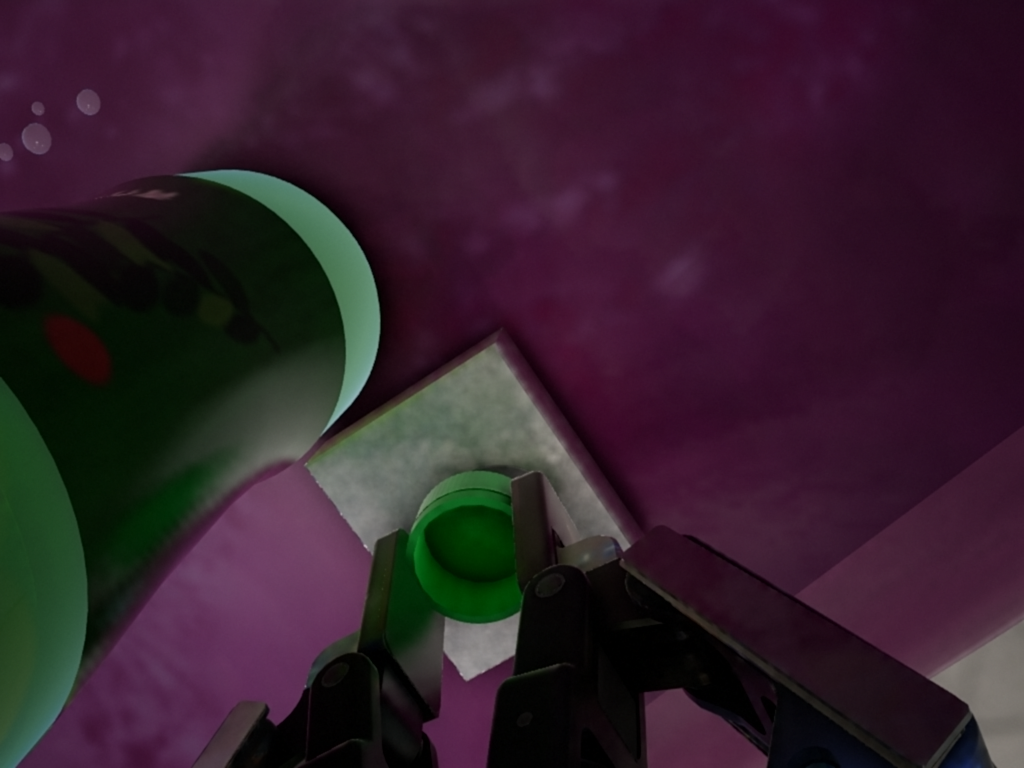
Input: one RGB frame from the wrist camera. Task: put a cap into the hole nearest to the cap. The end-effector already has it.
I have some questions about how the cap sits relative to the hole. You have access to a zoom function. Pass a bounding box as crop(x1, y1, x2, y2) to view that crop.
crop(390, 370, 660, 640)
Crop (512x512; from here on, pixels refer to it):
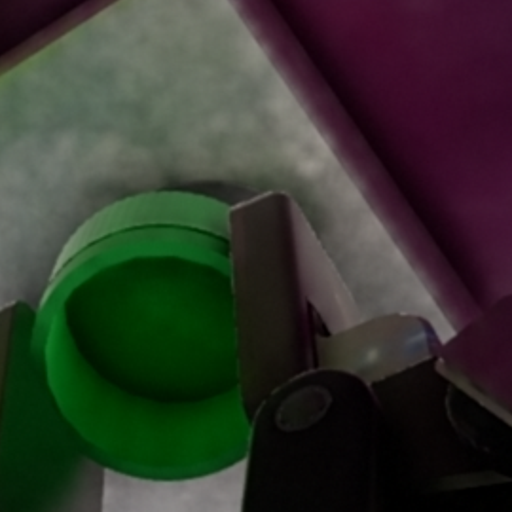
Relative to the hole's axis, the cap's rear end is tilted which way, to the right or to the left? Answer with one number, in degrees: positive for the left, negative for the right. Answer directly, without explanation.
-3
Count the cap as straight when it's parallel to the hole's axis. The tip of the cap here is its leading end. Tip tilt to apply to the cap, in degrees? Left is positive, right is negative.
-3°
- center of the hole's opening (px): (213, 296)
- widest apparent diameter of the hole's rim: 249 px
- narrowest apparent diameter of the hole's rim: 225 px
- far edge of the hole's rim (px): (182, 403)
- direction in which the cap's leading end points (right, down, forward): [0.05, -0.29, 0.96]
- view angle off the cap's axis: 26°
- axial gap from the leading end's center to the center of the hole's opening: 2.9 mm
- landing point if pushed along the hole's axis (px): (177, 287)
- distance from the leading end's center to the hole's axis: 4.5 mm
